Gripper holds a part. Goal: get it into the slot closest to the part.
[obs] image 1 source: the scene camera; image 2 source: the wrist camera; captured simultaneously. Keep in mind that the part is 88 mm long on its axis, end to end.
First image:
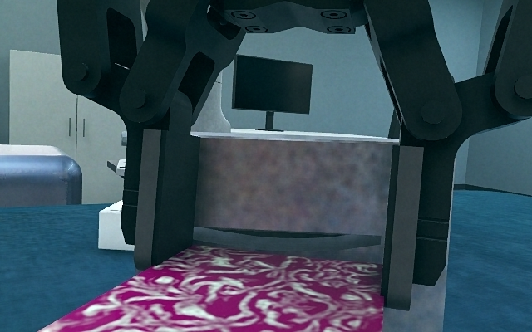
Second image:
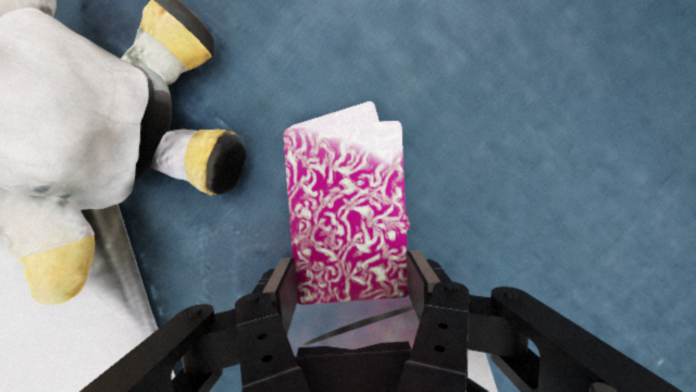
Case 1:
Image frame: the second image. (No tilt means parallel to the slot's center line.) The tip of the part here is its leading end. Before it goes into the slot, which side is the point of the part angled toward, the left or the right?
It's angled toward the left.

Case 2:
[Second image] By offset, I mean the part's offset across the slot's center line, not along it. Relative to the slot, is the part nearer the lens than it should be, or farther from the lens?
Farther
